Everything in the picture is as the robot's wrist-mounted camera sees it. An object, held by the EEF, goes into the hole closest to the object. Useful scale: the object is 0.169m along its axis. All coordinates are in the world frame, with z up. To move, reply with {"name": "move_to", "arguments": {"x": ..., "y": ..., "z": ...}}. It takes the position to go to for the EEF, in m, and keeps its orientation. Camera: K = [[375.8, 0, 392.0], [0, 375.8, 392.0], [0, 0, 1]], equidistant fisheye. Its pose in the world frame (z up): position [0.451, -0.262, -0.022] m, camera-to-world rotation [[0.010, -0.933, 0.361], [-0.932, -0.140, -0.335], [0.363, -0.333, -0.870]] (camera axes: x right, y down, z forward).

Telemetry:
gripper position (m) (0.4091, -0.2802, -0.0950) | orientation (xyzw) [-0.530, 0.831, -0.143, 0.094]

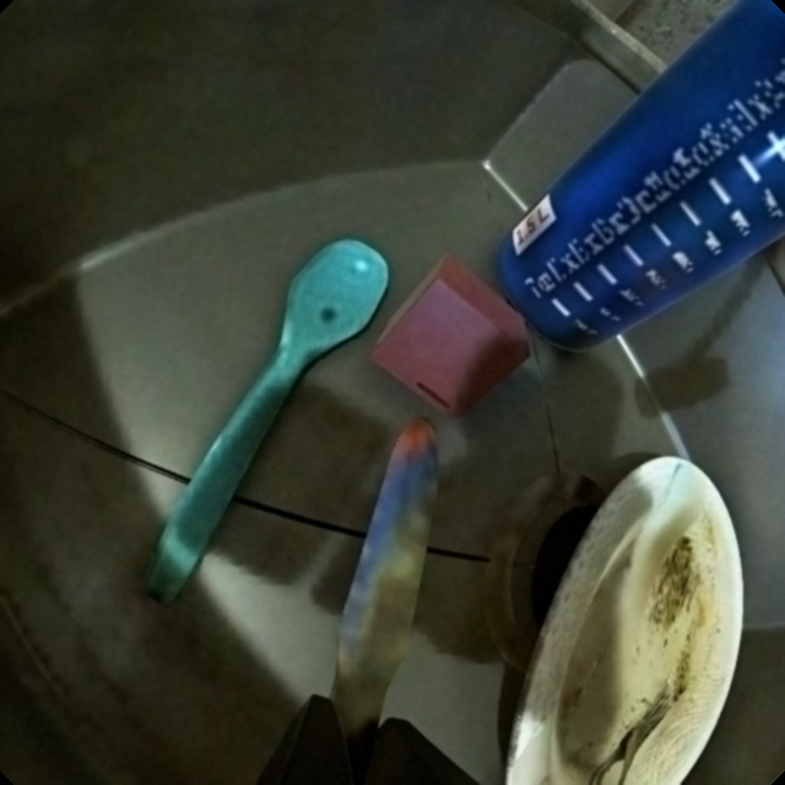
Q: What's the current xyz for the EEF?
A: (0.4091, -0.2802, -0.0950)

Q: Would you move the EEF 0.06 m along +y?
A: {"name": "move_to", "arguments": {"x": 0.4091, "y": -0.2202, "z": -0.0950}}

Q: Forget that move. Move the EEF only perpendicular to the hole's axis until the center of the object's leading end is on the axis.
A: {"name": "move_to", "arguments": {"x": 0.4105, "y": -0.2799, "z": -0.0926}}
